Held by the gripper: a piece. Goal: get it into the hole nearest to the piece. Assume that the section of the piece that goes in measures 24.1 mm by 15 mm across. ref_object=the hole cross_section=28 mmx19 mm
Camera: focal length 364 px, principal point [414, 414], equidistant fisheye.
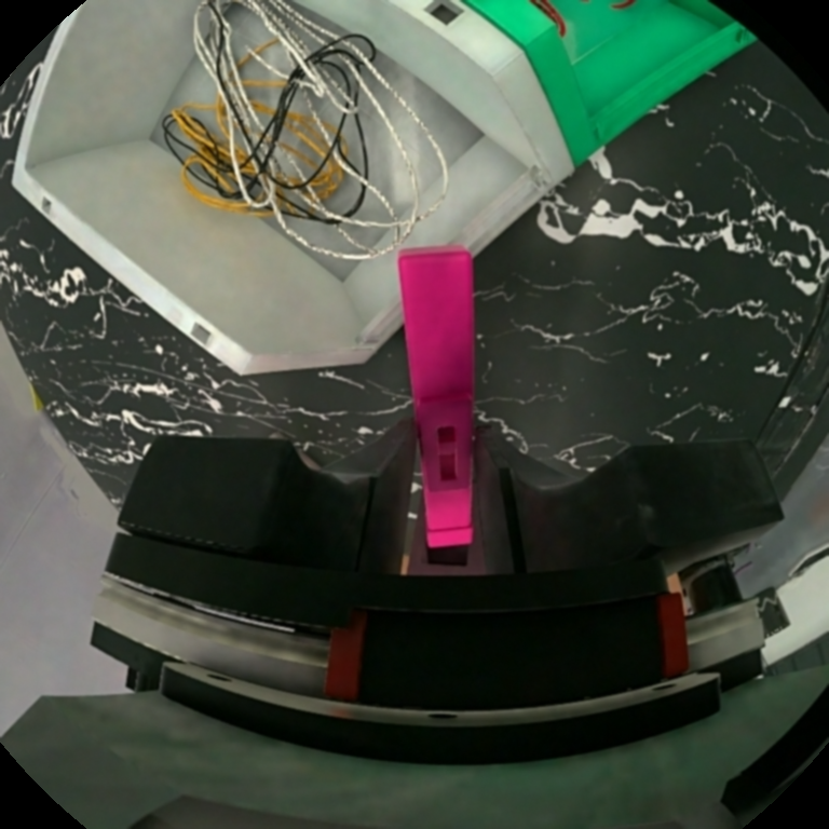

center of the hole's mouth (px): [445, 551]
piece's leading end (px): [449, 534]
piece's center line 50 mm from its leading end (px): [447, 478]
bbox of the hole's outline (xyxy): [420, 537, 469, 566]
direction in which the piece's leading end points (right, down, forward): [0.09, 0.77, 0.63]
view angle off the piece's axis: 31°
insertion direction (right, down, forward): [0.10, 0.77, 0.63]
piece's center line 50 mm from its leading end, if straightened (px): [446, 478]
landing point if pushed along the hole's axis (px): [449, 551]
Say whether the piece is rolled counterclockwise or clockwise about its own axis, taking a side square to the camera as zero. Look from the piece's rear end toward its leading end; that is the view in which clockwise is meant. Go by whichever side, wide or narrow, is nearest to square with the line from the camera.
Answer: counterclockwise
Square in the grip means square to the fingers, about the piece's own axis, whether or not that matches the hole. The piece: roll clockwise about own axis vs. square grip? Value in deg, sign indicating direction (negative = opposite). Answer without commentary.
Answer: -6
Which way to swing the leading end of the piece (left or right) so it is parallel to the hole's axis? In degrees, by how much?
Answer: right, 1°
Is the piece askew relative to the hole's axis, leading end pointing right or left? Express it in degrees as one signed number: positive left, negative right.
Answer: +1
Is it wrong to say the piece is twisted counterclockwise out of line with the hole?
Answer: No
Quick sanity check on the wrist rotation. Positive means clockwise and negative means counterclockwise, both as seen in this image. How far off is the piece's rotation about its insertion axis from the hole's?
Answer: -11°
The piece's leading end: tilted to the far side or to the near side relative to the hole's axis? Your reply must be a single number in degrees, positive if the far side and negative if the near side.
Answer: 0
